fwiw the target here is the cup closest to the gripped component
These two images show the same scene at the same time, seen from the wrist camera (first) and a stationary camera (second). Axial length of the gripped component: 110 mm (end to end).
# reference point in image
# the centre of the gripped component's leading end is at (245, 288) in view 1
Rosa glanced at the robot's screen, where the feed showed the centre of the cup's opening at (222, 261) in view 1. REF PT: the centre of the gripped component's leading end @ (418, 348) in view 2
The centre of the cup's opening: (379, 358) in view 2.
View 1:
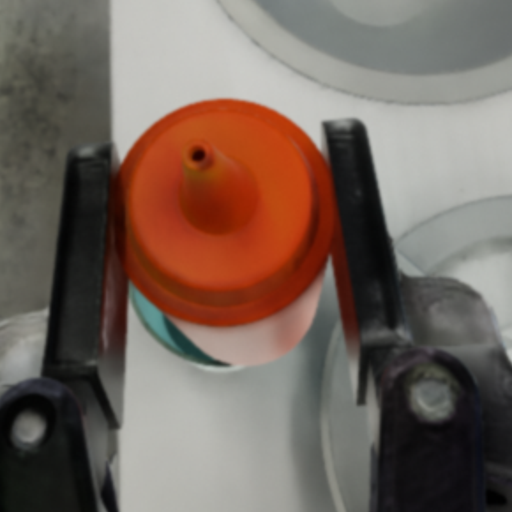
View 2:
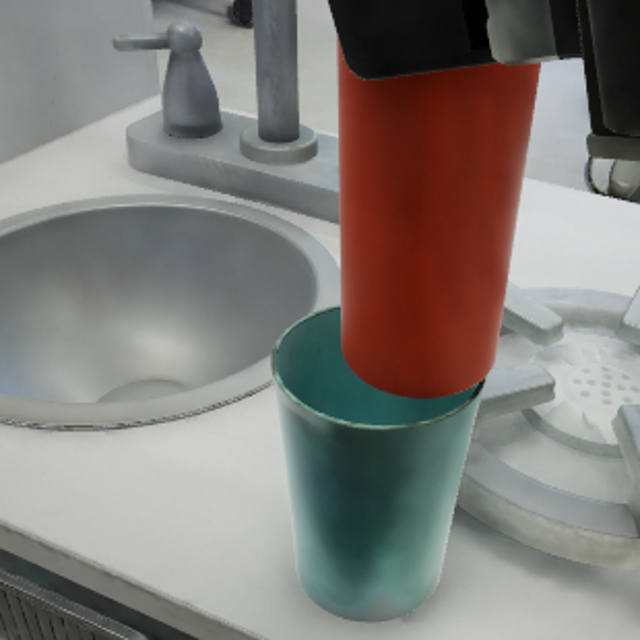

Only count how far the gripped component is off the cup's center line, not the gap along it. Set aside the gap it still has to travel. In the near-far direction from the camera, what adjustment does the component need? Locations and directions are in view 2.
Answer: Move it nearer the camera.
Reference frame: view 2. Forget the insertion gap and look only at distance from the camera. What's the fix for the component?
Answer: Move it toward the camera.
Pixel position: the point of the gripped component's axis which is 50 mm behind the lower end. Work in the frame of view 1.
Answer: (234, 248)
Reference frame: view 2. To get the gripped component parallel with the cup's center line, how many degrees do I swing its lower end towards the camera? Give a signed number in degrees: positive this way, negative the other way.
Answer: 4
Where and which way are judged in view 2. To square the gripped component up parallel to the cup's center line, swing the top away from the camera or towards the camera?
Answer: away
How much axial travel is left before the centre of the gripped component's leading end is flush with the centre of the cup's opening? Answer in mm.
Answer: 2.0 mm
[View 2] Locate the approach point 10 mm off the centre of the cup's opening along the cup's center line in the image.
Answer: (381, 320)
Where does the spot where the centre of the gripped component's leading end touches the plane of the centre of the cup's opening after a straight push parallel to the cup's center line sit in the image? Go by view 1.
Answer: (245, 290)
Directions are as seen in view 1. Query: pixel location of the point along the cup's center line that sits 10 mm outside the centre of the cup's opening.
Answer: (222, 253)
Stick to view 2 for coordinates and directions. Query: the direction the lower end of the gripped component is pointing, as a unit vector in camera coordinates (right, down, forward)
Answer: [-0.04, 0.76, 0.65]
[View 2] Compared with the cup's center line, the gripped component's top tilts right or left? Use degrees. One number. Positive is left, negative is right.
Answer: 1
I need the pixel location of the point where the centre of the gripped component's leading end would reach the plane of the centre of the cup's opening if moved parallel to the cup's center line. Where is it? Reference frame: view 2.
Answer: (418, 356)
